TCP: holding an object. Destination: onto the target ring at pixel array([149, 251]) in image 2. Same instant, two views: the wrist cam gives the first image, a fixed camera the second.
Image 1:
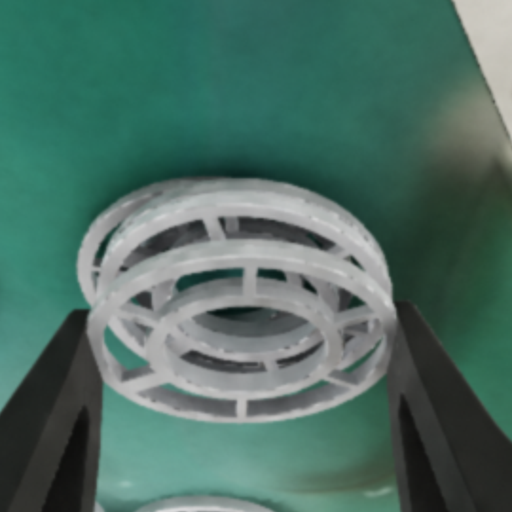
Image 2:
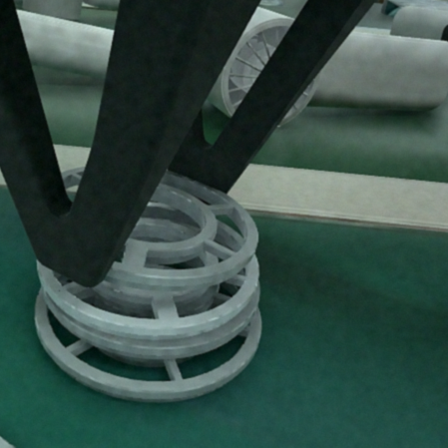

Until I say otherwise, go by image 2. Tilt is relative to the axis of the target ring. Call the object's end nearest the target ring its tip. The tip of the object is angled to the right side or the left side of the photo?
It is angled to the left side.
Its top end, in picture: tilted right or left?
right
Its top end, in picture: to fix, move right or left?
left
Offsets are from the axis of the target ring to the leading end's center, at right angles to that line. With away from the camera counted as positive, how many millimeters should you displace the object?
-1.5 mm
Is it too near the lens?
No
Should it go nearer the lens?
Yes
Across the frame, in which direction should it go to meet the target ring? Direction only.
right
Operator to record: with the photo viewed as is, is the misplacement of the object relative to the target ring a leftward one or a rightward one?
Leftward
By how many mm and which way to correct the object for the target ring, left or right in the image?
1.8 mm right
